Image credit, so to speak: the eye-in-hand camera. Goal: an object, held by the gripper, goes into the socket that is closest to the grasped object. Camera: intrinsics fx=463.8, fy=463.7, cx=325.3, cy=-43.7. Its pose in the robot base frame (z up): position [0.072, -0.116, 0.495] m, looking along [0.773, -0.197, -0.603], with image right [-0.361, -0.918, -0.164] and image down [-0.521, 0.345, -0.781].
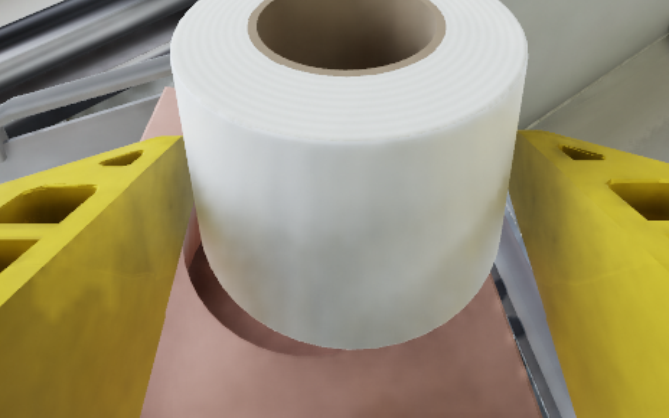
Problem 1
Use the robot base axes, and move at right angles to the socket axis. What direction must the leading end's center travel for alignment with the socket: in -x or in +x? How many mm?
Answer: +x, 15.7 mm
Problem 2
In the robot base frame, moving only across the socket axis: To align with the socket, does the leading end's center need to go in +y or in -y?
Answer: +y
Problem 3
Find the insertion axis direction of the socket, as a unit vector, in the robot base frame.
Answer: [-0.16, 0.34, -0.93]
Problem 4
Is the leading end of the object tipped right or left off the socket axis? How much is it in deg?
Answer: Right, 7 degrees
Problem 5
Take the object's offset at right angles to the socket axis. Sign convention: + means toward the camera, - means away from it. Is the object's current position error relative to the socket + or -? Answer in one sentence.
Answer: The error is +.
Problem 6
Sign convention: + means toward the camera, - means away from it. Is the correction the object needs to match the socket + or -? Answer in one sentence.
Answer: The correction is -.
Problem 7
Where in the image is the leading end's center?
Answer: (347, 185)
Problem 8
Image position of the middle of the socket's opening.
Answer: (306, 217)
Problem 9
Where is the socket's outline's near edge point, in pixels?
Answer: (283, 354)
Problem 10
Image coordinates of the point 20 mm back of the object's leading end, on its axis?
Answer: (346, 112)
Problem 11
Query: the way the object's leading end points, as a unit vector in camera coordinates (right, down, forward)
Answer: [0.03, 0.93, 0.36]
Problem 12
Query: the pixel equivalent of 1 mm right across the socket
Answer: 3.7
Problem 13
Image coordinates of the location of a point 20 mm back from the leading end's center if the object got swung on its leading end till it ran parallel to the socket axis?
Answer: (358, 113)
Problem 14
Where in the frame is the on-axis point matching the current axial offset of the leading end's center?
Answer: (315, 136)
